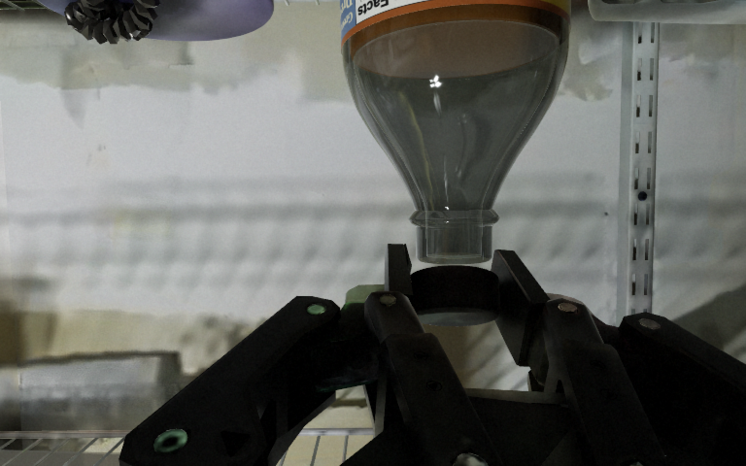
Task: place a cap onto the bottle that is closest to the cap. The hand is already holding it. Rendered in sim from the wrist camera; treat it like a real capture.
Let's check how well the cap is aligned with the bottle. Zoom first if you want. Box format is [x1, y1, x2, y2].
[390, 220, 520, 350]
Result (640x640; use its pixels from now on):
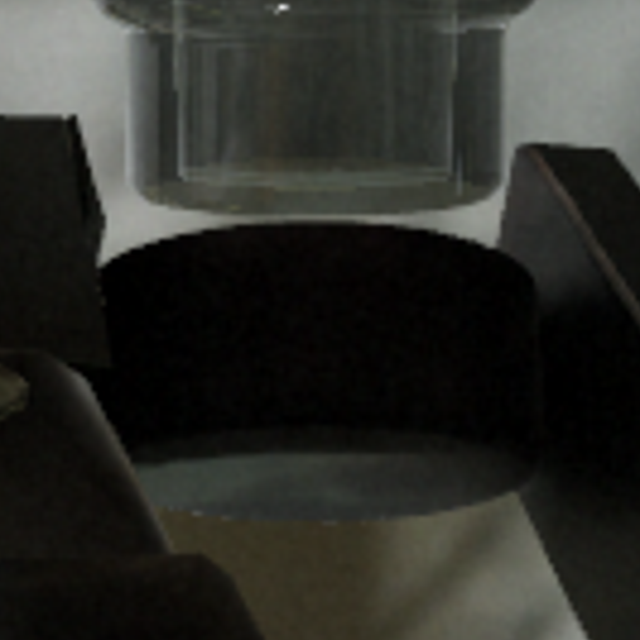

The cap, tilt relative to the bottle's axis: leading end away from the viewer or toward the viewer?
Away

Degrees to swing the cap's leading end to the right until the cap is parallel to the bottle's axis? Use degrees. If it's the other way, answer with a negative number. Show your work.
Leading end at (306, 292)
10 mm back along its center line: (310, 436)
If it were straight, that would be at (305, 437)
The difference has a component of 4.5 px to the right
At about 15.18 px/mm, that's 4.5 / 15.18 = 0.3 mm
Its tail end leans asin(0.3 / 10) = 2° that way, so its leading end points to the left
Final answer: 2
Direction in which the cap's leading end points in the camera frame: [0.04, -0.92, 0.39]
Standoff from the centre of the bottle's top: 7.0 mm
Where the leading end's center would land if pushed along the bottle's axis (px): (306, 190)
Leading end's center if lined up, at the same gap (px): (311, 299)
